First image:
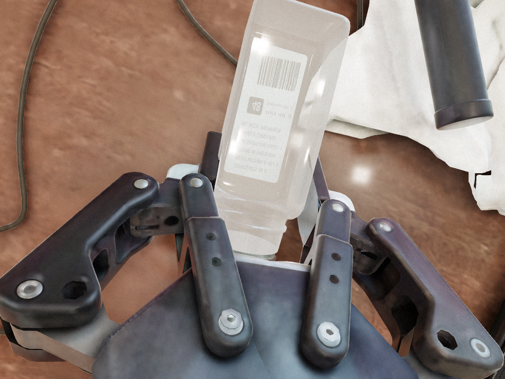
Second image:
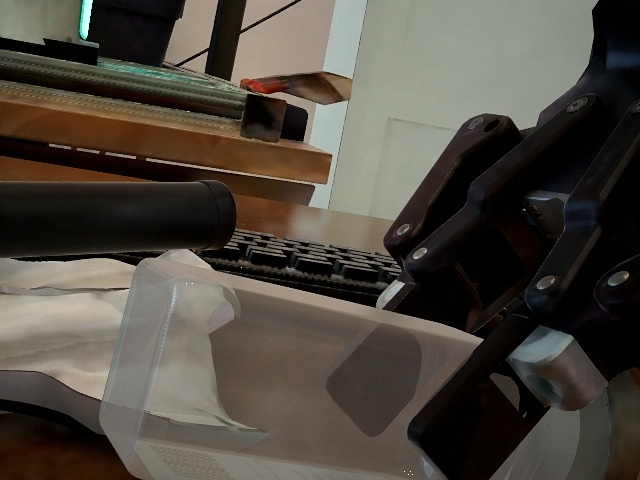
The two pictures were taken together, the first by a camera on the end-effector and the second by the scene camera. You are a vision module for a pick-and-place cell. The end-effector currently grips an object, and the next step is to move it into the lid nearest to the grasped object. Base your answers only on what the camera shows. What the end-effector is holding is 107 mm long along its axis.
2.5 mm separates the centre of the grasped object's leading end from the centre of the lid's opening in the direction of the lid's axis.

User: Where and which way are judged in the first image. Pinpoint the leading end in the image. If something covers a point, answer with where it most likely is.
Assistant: x=241, y=241

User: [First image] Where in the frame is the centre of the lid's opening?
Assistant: x=230, y=245

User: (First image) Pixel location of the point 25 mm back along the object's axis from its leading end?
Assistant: x=253, y=192

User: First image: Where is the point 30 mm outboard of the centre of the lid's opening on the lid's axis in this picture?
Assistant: x=245, y=184

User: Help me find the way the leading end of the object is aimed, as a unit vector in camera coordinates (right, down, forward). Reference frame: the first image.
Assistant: [-0.23, 0.97, 0.09]

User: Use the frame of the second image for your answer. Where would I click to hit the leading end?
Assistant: x=533, y=432

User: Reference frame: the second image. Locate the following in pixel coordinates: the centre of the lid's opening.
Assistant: x=555, y=429

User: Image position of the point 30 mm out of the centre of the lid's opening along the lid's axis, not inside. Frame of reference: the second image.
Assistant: x=451, y=423

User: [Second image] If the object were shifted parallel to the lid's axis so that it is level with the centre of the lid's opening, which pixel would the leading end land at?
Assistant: x=542, y=433

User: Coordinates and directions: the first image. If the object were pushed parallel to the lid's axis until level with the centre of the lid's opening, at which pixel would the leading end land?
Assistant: x=240, y=246

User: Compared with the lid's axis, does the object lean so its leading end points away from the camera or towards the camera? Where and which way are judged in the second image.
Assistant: Away

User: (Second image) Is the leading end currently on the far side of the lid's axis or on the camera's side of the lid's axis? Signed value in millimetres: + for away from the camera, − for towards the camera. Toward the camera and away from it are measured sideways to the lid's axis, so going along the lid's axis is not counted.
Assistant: 5.7

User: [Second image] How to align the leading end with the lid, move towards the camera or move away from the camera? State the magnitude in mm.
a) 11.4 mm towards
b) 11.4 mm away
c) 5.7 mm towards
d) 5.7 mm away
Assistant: c

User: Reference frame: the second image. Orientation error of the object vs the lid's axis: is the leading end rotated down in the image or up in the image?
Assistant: Down

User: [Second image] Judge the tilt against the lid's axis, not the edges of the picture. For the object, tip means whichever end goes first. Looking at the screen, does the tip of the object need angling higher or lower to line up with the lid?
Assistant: Higher
